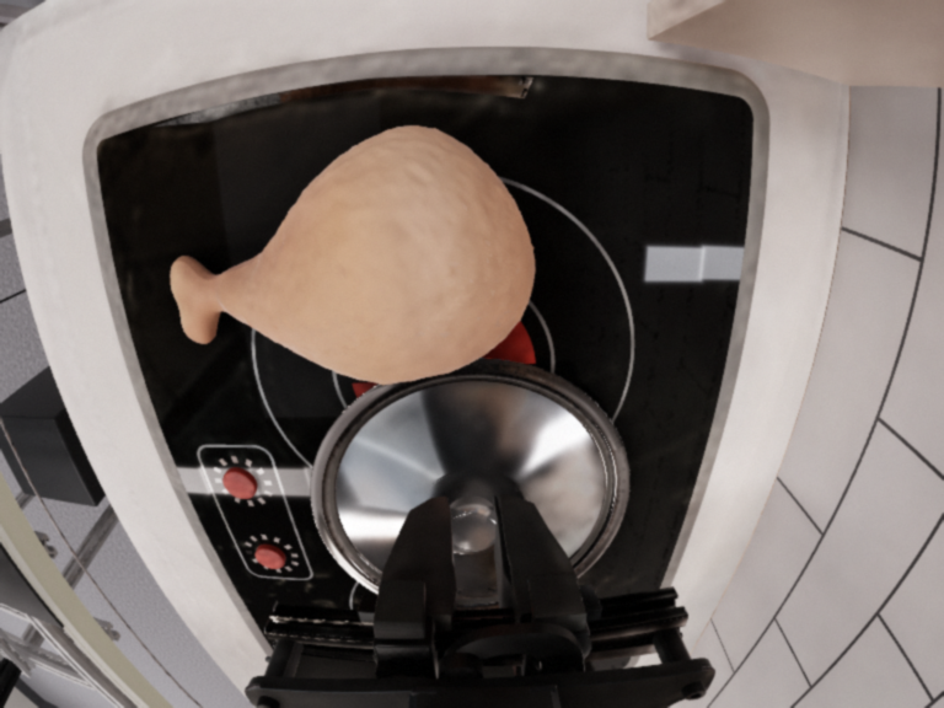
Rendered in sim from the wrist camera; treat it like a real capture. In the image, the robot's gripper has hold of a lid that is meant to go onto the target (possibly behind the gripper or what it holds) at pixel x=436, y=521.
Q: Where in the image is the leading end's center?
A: (472, 505)
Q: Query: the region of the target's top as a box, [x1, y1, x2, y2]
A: [92, 98, 755, 680]
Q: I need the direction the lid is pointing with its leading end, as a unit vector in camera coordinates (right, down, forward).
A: [-0.05, -0.32, 0.94]
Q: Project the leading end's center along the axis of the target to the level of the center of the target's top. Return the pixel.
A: (471, 493)
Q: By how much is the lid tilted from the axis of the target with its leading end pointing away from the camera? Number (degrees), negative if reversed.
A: 6
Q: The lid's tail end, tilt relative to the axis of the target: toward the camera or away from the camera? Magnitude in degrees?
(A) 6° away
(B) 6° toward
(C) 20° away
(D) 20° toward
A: B
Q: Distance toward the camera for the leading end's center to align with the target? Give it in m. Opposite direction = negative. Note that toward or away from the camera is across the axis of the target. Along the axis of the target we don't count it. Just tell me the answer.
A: -0.0129
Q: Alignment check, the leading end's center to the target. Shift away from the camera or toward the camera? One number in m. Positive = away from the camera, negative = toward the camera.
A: 0.0129
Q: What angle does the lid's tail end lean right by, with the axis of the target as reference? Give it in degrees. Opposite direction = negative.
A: 1
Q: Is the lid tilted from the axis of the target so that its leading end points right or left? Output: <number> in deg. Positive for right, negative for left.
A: -1
